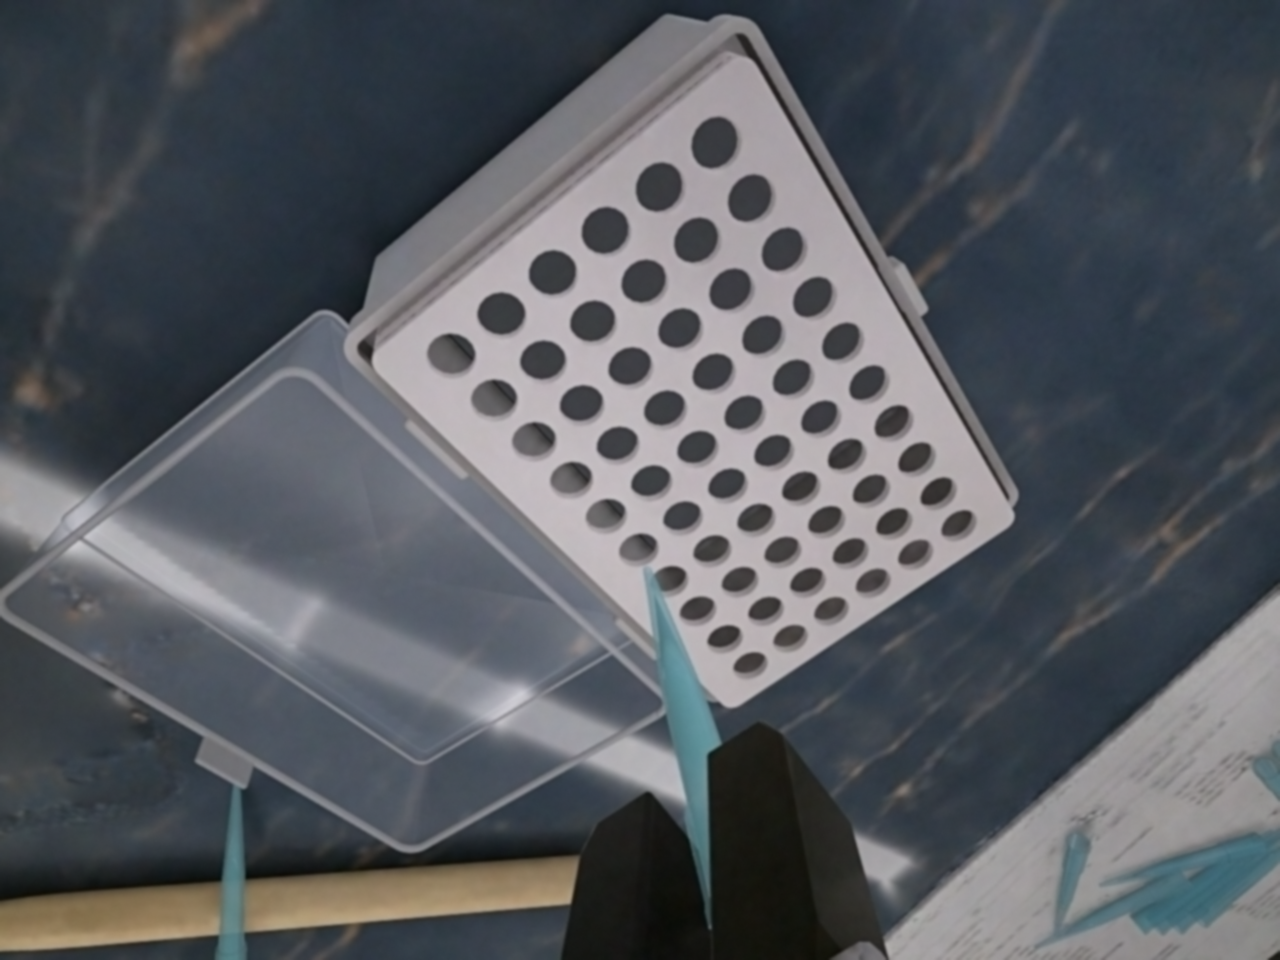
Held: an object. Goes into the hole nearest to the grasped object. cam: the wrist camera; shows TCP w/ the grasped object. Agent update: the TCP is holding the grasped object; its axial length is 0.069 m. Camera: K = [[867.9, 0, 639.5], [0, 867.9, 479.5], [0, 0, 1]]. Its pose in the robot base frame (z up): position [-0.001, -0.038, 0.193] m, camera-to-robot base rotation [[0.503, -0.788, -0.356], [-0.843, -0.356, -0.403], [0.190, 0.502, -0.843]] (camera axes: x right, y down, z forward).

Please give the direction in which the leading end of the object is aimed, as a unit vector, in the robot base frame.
[0.01, -0.02, -1.00]
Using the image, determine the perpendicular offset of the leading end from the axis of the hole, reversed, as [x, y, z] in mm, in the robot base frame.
[-1.5, -1.1, 0.0]
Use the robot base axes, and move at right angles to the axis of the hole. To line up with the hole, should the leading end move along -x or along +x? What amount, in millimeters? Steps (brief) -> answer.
Move right ≈ -0.3 mm, along [0.72, -0.70, 0.00]
Move to the far side ≈ 1.8 mm, along [-0.70, -0.72, 0.00]
x: -0.3 × 0.72 + 1.8 × -0.7 = -1.5 mm
Answer: -x, 1.5 mm
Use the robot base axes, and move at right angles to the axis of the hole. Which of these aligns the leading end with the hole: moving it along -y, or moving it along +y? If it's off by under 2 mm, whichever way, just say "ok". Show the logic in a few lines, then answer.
Move right ≈ -0.3 mm, along [0.72, -0.70, 0.00]
Move to the far side ≈ 1.8 mm, along [-0.70, -0.72, 0.00]
y: -0.3 × -0.7 + 1.8 × -0.72 = -1.1 mm
Answer: ok
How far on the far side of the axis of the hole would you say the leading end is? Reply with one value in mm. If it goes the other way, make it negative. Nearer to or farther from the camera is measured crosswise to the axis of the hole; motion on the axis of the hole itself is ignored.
-1.8
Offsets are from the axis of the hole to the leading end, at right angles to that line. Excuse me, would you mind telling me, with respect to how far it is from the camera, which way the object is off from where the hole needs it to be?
Too near the camera
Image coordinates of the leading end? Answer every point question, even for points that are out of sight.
[647, 569]
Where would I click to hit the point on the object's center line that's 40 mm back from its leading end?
[694, 733]
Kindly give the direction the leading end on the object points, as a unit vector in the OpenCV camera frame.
[-0.16, -0.51, 0.85]
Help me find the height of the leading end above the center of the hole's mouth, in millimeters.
8.6 mm
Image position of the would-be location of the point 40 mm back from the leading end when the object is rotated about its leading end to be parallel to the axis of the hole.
[701, 732]
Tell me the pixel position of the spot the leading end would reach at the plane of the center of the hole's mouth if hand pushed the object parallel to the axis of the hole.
[638, 542]
